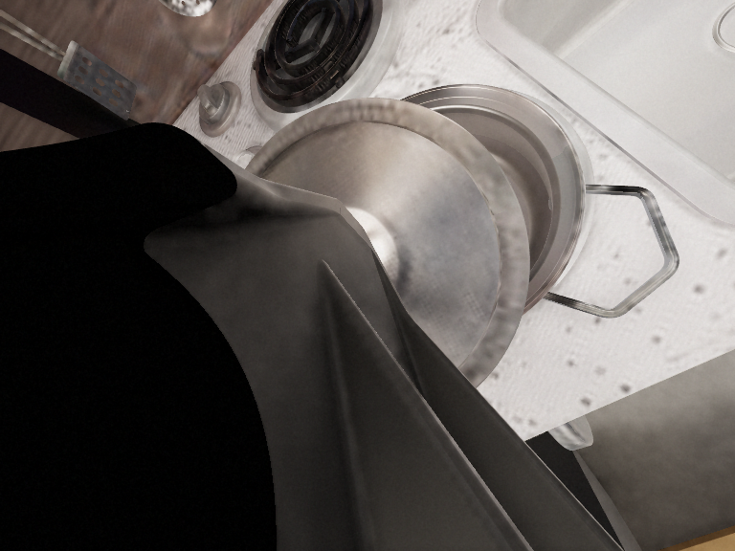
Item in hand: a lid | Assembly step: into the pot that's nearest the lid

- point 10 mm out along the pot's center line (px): [411, 198]
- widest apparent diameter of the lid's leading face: 329 px
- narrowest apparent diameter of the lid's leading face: 308 px

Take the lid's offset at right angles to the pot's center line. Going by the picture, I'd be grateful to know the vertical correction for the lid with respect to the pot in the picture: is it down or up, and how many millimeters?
Up, 27 mm

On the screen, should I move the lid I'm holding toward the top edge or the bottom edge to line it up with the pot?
top
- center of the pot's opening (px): [419, 209]

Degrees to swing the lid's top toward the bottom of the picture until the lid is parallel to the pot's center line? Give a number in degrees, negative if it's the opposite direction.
-13

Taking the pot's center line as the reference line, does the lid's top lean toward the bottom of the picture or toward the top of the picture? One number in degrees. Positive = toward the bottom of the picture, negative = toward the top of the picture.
13

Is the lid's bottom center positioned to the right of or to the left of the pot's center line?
left

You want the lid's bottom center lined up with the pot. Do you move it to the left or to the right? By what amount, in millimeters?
right, 14 mm
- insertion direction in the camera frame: [0.44, 0.16, 0.88]
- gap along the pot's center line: 29 mm

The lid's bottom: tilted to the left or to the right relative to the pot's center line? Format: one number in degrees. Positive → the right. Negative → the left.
-8

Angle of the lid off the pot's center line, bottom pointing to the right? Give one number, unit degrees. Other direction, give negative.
-8
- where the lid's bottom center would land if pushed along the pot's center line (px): [384, 281]
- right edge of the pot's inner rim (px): [576, 180]
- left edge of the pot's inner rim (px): [313, 228]
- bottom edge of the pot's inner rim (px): [423, 341]
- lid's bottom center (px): [346, 267]
